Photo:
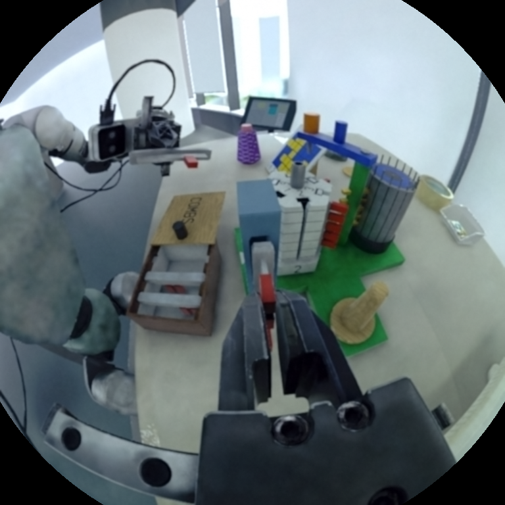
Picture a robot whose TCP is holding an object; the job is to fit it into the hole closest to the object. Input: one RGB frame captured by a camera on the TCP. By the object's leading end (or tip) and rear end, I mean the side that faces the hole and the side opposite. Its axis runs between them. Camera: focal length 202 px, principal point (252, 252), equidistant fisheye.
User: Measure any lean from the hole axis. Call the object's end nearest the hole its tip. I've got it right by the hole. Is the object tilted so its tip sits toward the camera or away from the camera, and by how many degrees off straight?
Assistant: Tip away from the camera, 14.1°
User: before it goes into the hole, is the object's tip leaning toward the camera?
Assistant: no
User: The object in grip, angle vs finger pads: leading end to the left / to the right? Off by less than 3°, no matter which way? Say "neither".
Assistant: neither
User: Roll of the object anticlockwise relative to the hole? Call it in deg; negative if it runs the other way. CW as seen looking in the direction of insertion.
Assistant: -1.5
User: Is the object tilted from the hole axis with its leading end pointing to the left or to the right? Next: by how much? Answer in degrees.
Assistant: 0.5° right
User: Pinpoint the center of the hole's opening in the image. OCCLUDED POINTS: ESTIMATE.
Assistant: (261, 277)
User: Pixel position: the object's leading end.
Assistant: (262, 291)
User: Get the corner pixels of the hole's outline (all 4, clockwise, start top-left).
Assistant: (248, 237), (271, 235), (269, 302), (254, 303)
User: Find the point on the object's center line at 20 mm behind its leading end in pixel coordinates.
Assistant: (265, 315)
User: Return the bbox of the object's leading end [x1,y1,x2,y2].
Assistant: [251, 240, 272, 325]
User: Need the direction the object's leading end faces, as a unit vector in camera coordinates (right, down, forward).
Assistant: [-0.05, -0.58, 0.81]
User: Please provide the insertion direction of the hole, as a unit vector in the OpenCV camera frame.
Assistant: [-0.09, -0.76, 0.65]
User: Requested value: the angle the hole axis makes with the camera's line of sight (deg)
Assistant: 57.2
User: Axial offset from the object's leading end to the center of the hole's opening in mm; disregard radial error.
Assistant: 10.7 mm
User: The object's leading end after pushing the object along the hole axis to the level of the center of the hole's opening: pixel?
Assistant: (260, 278)
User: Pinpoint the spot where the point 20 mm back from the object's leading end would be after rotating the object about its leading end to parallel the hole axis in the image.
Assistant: (266, 319)
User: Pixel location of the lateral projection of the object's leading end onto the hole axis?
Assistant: (263, 290)
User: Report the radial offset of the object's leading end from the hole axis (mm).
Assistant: 1.6
